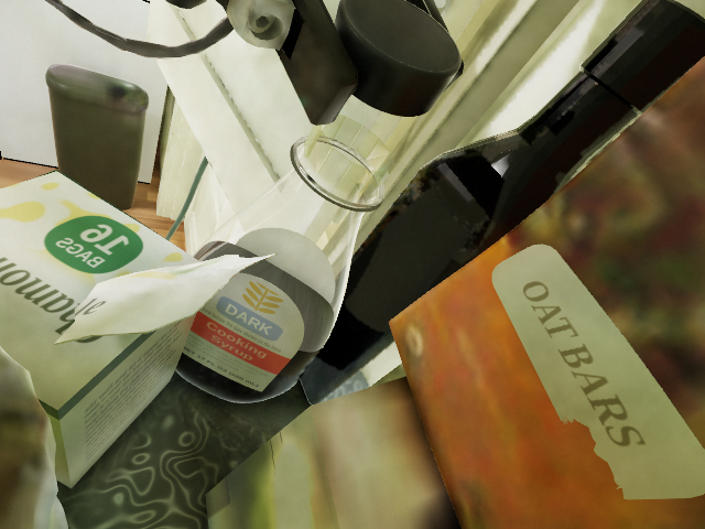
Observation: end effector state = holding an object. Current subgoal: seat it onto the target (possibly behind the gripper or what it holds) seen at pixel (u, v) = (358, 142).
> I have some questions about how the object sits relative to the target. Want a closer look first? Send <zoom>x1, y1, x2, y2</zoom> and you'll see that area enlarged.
<zoom>250, 10, 470, 230</zoom>
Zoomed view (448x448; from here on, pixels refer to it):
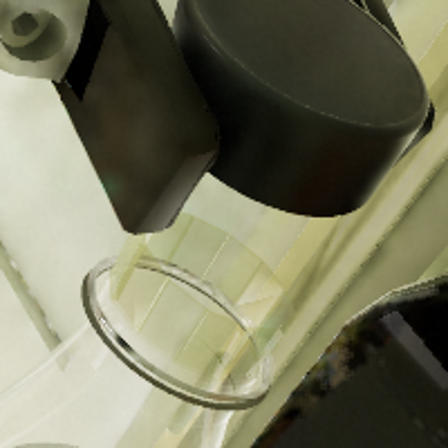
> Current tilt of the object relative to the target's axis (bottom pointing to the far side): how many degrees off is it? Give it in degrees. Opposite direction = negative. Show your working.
If it were straight, the object would be seen about 75° from end-on
It's seen about 62° from end-on
Its upper end leans 75 - 62 = 13° to the near side, so its bottom points to the far side
=> 13
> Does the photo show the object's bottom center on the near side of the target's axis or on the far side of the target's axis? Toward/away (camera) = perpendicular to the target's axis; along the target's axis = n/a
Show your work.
Bottom at (269, 135), target at (220, 268)
Gap along the axis ≈ 22.3 mm
Pushed straight on, it lands at (202, 249)
Its miss has a component of 5.8 px to the far side
Scale that way ≈ 2.35 px/mm
Offset = 5.8 / 2.35 = 2.5 mm
=> far side
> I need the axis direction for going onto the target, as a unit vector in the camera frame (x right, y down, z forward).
[-0.49, 0.59, 0.65]
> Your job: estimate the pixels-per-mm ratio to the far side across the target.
2.4
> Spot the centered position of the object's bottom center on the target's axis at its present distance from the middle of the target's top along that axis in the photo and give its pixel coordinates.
(290, 155)
